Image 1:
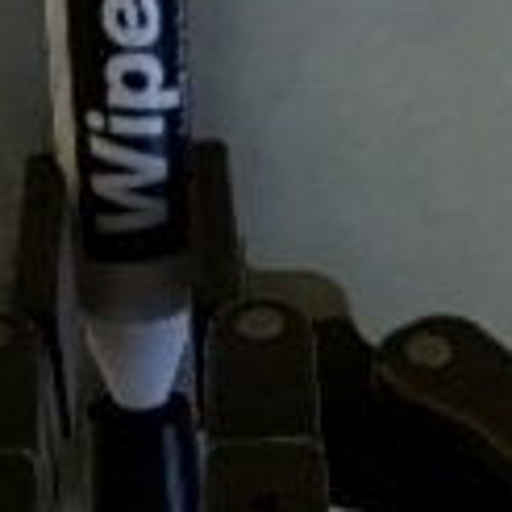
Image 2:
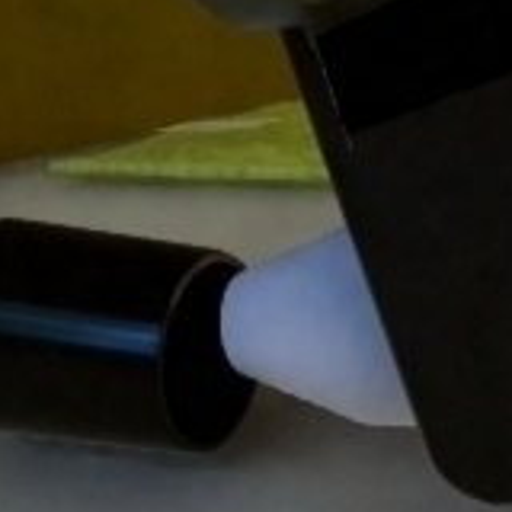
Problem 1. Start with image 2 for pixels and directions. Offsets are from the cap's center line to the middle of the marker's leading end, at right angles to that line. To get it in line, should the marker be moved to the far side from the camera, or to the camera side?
To the far side from the camera, 1.7 mm.
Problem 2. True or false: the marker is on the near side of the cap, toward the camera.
True
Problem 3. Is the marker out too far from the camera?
No
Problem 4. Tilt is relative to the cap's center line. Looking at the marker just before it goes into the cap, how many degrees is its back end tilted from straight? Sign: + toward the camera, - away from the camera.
+3°
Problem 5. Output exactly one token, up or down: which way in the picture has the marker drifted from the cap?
up
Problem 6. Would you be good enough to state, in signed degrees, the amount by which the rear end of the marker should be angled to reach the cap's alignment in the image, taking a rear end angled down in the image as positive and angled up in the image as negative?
+6°
